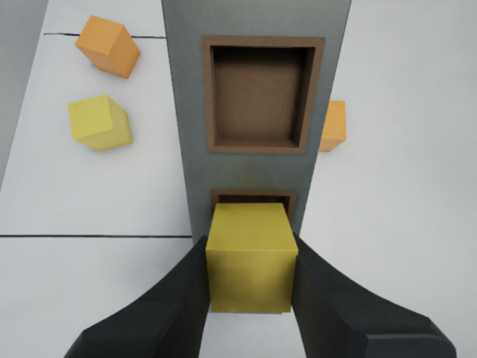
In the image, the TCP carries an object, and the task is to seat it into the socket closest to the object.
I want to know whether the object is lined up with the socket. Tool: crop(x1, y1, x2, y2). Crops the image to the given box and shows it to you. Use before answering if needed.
crop(180, 130, 350, 300)
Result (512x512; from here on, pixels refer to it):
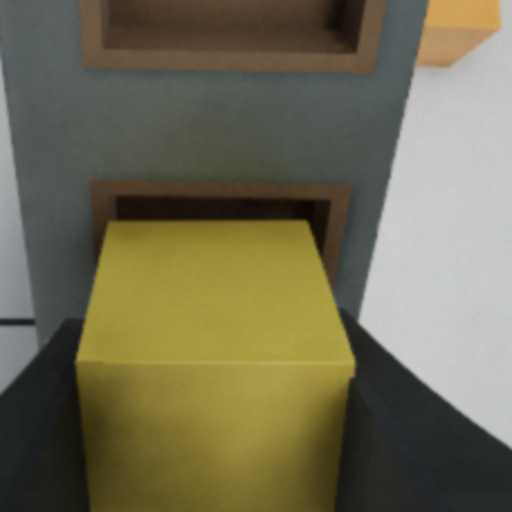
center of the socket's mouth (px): (214, 282)
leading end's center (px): (206, 302)
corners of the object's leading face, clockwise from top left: (107, 220), (307, 219), (295, 375), (118, 375)
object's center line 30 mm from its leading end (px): (211, 413)
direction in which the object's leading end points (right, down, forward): [0.02, -0.40, 0.92]
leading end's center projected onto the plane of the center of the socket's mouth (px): (206, 290)
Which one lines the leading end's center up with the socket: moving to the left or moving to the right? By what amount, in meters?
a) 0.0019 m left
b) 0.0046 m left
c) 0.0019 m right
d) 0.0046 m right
c
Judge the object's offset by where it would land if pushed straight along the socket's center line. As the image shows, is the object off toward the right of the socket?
No
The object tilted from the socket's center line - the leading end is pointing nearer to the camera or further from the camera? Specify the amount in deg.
further, 6°
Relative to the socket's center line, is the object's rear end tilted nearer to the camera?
yes
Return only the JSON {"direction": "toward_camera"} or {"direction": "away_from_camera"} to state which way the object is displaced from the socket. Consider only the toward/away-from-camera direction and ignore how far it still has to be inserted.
{"direction": "away_from_camera"}
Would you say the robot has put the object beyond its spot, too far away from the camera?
Yes
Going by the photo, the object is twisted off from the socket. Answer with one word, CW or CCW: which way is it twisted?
CCW
